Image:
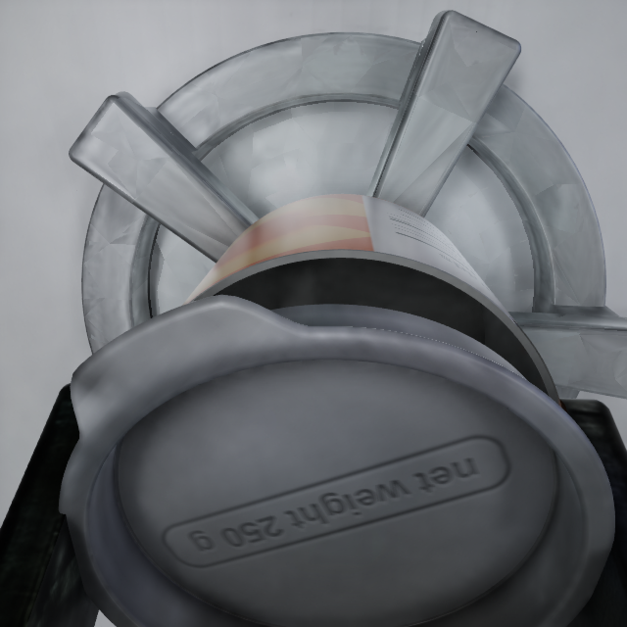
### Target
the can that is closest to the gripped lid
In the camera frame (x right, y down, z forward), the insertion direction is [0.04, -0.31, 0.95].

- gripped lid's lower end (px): (332, 498)
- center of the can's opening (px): (340, 464)
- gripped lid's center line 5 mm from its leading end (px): (332, 528)
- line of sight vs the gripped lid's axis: 47.6 deg
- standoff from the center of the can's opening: 8 mm
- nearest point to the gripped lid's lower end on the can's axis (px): (340, 497)
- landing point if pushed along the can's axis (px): (333, 465)
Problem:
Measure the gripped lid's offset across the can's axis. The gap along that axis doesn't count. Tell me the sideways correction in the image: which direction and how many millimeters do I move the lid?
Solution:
Right, 1 mm
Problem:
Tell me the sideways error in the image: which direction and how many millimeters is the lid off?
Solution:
Left, 1 mm
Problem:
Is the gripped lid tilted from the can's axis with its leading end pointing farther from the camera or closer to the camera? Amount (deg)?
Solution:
closer, 12.8 deg
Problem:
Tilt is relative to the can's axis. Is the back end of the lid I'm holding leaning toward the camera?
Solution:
No.
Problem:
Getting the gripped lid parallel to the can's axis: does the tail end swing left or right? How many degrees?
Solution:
left, 0.4 deg
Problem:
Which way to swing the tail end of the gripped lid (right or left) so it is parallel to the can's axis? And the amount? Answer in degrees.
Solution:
left, 0.4 deg
